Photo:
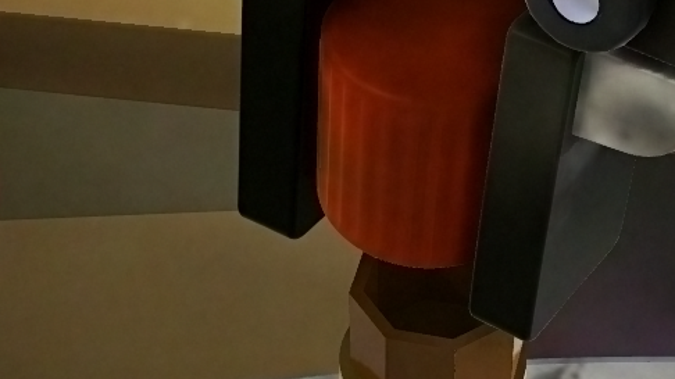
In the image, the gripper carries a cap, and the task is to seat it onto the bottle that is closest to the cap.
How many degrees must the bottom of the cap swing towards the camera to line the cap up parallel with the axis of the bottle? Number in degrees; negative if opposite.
2.6
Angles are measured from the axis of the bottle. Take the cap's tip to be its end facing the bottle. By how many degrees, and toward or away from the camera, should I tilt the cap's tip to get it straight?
2.6 degrees, toward the camera.
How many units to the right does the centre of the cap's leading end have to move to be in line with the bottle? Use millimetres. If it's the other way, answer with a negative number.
1.5
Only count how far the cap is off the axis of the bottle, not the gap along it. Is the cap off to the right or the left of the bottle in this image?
The left
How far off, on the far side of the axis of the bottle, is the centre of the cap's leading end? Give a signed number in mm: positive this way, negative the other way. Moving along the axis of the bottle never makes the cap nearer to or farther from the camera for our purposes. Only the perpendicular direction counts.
5.0
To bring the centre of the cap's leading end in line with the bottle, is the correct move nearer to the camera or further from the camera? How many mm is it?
nearer, 5.0 mm
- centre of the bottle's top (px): (438, 281)
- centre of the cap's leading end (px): (427, 183)
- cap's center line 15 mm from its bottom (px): (429, 79)
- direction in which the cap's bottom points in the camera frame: [-0.08, 0.69, 0.72]
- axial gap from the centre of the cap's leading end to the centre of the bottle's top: 9.5 mm
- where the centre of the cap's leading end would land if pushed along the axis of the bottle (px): (425, 245)
